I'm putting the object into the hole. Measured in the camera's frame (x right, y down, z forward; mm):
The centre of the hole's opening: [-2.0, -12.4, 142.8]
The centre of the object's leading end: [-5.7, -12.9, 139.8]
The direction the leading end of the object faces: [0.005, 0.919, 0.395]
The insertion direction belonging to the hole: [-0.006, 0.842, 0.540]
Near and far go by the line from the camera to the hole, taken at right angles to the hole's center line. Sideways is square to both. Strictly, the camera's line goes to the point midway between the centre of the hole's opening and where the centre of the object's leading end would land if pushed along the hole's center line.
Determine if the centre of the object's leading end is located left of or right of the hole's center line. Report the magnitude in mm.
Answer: 3.8 mm left

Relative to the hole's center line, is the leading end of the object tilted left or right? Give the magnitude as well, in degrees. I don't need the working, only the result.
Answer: 0.3° right

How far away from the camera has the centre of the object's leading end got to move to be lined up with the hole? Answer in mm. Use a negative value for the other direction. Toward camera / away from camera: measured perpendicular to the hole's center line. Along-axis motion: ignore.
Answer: 2.2

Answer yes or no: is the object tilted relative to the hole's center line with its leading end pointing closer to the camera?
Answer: Yes
